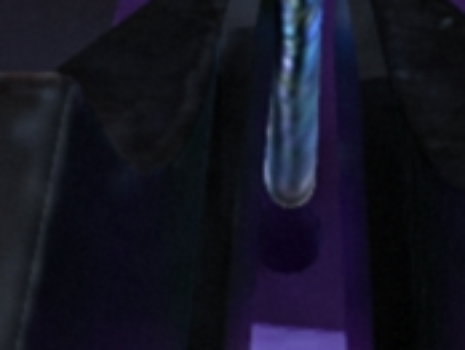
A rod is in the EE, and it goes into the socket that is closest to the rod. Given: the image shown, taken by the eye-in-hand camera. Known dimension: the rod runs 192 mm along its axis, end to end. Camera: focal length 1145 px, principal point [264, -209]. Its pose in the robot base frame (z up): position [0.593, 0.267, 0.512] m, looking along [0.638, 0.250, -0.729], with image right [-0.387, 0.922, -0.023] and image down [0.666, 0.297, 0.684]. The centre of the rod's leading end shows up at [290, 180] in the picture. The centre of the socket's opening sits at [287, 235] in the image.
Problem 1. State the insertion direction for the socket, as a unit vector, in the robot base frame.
[0.93, 0.38, 0.00]
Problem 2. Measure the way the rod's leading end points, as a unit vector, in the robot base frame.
[0.93, 0.37, 0.00]
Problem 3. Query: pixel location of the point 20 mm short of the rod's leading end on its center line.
[295, 113]
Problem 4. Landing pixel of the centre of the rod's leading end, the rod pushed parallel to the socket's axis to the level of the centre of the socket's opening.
[289, 197]
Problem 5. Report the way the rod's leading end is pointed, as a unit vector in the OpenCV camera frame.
[-0.02, 0.73, 0.69]
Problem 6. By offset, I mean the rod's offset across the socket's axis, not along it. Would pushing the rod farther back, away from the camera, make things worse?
Yes
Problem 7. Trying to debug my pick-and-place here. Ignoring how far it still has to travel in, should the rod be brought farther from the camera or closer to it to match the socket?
Closer
